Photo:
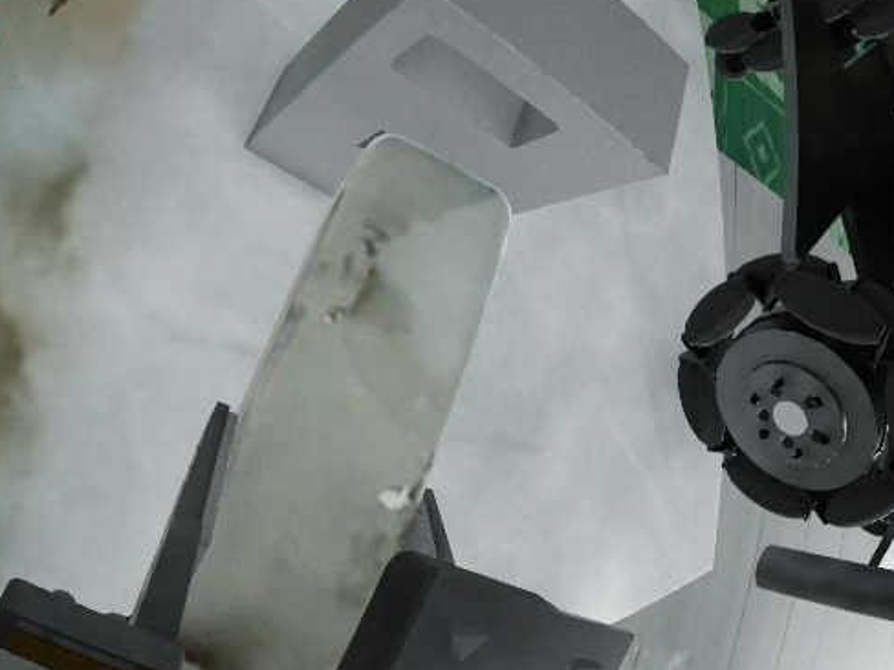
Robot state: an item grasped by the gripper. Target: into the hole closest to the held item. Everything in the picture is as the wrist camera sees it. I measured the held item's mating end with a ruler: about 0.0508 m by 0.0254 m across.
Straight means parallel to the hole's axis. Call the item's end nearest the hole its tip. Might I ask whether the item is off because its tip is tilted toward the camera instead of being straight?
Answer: No

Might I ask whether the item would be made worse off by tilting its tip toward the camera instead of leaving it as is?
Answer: No

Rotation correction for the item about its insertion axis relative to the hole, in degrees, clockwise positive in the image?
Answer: +10

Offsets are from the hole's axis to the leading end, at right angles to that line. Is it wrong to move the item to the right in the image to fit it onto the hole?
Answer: No

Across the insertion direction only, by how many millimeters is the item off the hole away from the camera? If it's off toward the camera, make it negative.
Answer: +12.5 mm

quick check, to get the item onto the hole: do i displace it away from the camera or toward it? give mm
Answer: toward the camera, 12.5 mm

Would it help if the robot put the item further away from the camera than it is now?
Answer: No
